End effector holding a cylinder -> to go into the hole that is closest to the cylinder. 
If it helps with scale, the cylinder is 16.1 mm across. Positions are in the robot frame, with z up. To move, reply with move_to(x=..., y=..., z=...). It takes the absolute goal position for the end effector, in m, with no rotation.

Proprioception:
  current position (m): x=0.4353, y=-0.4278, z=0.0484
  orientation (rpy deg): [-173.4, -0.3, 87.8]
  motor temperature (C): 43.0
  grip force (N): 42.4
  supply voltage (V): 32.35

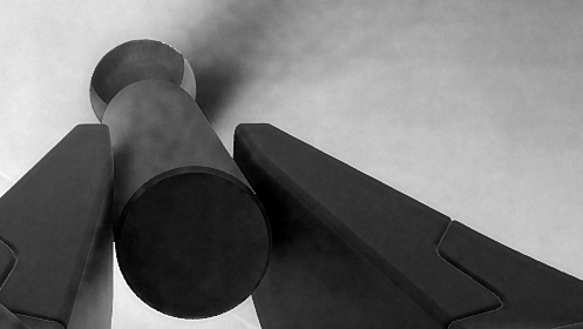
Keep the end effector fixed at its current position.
move_to(x=0.4353, y=-0.4278, z=0.0484)
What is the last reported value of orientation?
[-173.4, -0.3, 87.8]
